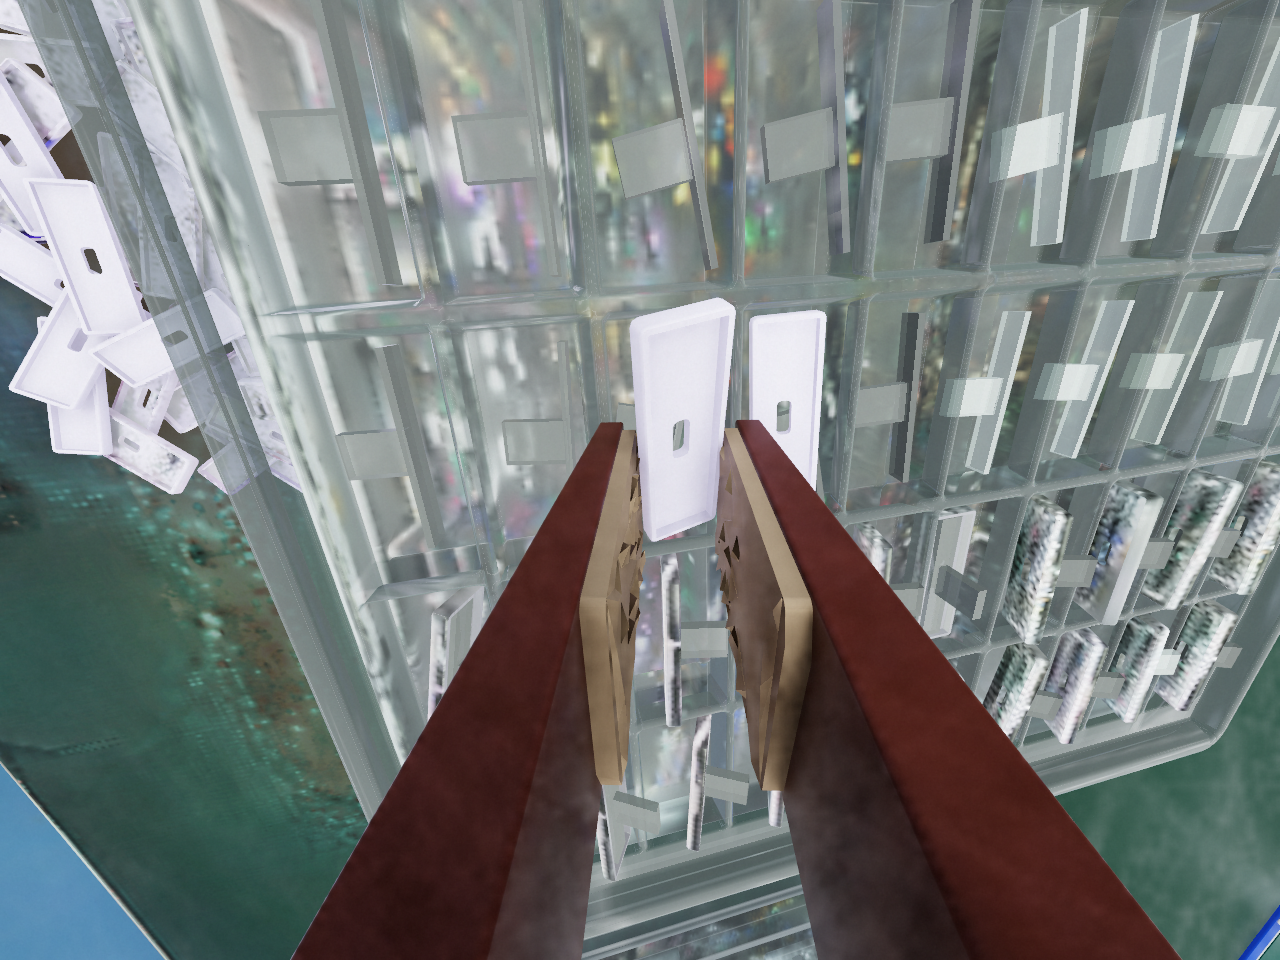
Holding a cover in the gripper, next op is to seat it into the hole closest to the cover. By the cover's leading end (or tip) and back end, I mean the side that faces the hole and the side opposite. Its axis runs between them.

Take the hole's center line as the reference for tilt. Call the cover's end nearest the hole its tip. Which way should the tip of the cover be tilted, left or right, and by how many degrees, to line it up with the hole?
Right, 13 degrees

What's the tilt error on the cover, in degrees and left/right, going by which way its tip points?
13° left

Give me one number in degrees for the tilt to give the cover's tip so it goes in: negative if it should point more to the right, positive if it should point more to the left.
-13°

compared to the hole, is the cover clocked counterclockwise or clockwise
counterclockwise

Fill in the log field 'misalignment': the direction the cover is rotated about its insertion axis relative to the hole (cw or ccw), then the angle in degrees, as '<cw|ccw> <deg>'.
ccw 7

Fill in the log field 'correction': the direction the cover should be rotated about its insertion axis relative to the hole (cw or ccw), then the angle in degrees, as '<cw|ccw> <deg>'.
cw 7

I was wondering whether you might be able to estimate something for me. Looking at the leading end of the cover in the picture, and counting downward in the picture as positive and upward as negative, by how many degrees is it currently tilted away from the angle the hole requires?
-20°

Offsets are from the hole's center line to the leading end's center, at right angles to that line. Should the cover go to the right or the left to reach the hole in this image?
The right

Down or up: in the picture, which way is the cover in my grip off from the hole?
up

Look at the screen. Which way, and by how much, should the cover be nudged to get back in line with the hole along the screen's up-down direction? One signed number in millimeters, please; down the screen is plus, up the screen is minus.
+4.3 mm
